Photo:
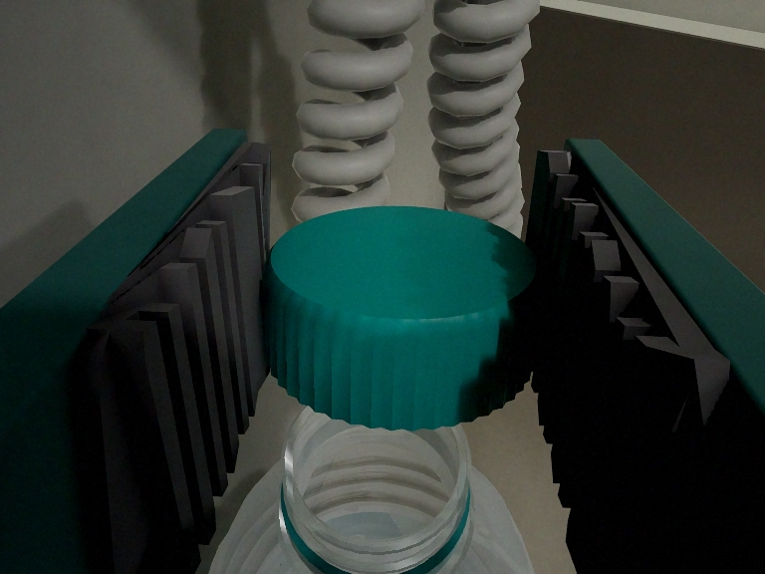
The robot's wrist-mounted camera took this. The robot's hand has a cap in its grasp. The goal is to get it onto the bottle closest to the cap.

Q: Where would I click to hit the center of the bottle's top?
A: (376, 454)

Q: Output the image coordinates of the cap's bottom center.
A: (399, 343)

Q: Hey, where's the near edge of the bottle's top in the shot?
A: (371, 552)

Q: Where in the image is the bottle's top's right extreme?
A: (473, 458)

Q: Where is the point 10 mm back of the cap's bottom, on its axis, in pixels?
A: (402, 268)

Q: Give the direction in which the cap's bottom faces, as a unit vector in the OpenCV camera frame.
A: [-0.02, 0.88, 0.47]

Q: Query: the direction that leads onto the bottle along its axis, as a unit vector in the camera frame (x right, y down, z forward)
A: [-0.02, 0.66, 0.75]

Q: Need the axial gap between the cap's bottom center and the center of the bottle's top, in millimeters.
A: 23.7

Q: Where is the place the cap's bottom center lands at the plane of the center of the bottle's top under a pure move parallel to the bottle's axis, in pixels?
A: (393, 438)

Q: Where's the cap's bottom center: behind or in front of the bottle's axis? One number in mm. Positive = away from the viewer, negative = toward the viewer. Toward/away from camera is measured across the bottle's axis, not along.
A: 2.6

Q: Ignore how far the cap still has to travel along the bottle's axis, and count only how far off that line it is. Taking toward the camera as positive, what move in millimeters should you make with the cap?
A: 2.6 mm

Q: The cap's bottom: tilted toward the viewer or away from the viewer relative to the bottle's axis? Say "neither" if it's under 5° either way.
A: toward

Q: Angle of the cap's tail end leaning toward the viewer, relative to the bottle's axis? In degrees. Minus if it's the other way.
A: -21

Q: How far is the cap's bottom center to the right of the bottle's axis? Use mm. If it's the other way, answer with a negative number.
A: 2.4

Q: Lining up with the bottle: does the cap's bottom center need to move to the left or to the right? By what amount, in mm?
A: 2.4 mm left

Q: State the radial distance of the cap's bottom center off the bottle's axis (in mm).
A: 3.6

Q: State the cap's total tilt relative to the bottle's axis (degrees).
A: 21
